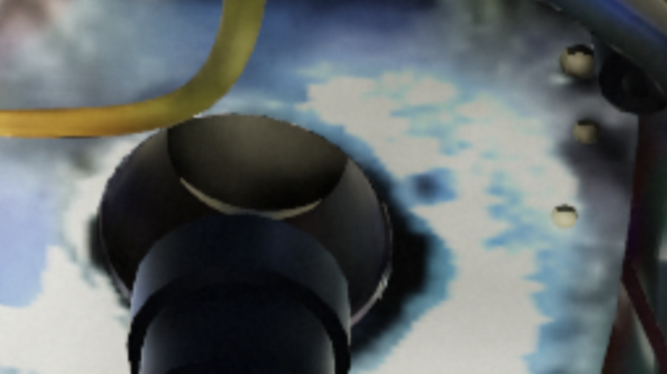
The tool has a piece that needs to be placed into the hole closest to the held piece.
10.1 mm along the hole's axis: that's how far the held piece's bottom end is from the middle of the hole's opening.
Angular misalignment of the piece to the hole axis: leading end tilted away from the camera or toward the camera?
toward
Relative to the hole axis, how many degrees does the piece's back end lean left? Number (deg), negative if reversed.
-4
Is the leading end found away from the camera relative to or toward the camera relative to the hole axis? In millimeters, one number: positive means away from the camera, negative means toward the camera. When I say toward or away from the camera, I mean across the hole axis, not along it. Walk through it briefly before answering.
Leading end at (240, 295), hole at (243, 240)
Gap along the axis ≈ 10.1 mm
Pushed straight in, it lands at (251, 215)
Its miss has a component of 26.5 px toward the camera
Scale that way ≈ 10.19 px/mm
Offset = 26.5 / 10.19 = 2.6 mm
Answer: -2.6
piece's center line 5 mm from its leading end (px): (238, 341)
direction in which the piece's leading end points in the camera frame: [0.09, -0.43, 0.90]
